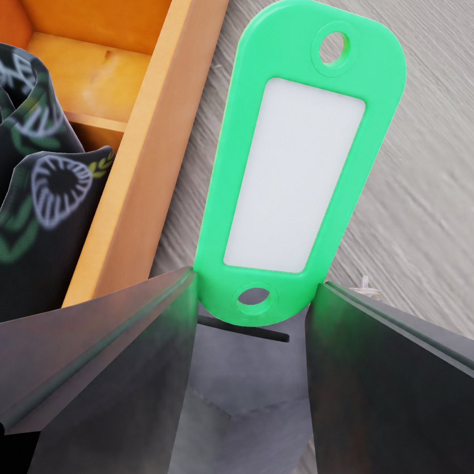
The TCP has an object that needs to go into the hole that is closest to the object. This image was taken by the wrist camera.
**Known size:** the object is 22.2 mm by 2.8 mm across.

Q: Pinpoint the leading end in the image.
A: (245, 322)
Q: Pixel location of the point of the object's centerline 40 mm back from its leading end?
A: (316, 95)
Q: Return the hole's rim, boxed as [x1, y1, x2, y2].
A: [193, 314, 289, 342]
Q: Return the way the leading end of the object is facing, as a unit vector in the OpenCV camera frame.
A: [-0.26, 0.78, 0.56]
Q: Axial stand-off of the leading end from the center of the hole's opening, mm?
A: 15 mm
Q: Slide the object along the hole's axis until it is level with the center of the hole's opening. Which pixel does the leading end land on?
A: (229, 377)
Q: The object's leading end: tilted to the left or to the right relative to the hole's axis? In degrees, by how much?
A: left, 0.7°
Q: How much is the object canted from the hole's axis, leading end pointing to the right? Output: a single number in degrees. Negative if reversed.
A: -0.7
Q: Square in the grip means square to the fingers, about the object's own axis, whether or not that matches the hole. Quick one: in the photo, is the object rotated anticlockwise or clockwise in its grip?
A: It's rotated anticlockwise in its grip.
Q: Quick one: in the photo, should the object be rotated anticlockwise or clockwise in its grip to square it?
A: It should be rotated clockwise in its grip.
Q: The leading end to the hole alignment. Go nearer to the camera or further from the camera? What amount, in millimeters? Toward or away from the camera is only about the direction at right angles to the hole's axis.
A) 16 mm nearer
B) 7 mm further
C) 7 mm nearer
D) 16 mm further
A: D
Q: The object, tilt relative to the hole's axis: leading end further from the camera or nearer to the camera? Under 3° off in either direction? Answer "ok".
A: ok
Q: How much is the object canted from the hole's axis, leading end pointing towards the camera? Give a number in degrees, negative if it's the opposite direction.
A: -1.4
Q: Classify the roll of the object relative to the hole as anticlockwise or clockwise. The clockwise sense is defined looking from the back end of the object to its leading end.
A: anticlockwise
